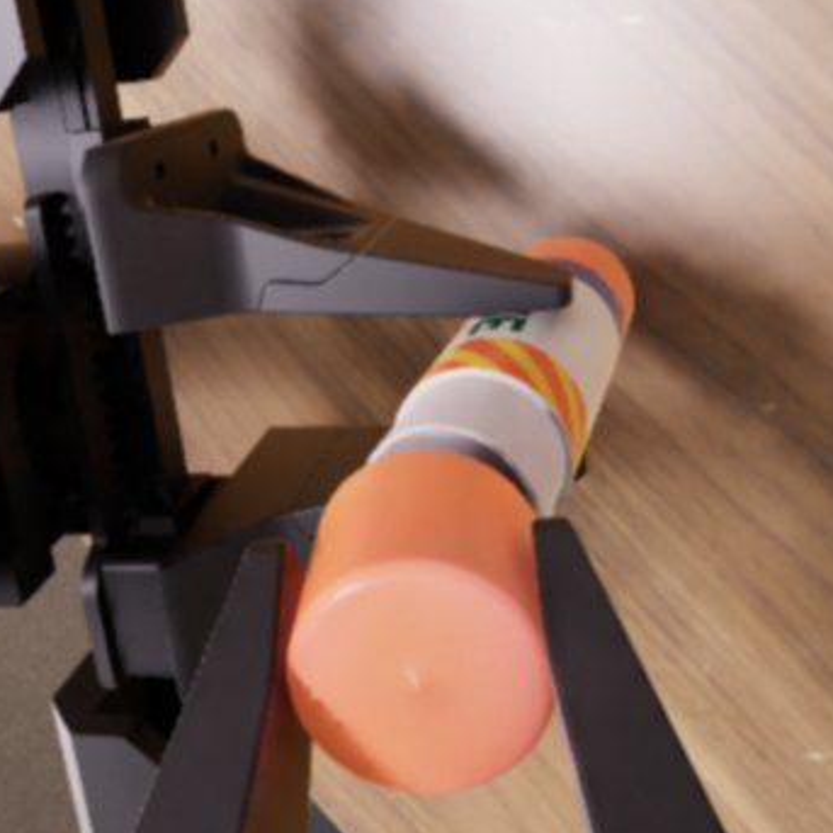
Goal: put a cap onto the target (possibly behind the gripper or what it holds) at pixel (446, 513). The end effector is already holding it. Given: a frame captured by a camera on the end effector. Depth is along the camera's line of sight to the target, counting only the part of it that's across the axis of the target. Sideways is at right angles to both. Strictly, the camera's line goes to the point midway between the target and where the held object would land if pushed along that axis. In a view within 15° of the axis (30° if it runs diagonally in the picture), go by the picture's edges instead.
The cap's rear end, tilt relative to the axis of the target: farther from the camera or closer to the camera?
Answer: Closer
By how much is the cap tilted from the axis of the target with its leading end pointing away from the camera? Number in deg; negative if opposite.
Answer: 6.6
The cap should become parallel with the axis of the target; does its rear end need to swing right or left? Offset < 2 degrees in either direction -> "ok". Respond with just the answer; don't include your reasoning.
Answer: Left
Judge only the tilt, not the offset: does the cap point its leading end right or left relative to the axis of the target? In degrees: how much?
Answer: Left, 12.5 degrees
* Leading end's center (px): [429, 552]
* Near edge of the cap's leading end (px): [477, 459]
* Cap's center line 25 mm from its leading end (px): [419, 687]
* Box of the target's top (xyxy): [358, 425, 541, 597]
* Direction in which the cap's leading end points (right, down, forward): [0.10, -0.26, 0.96]
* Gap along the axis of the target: 10 mm
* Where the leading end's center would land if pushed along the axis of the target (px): [450, 514]
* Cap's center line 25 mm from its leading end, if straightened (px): [358, 681]
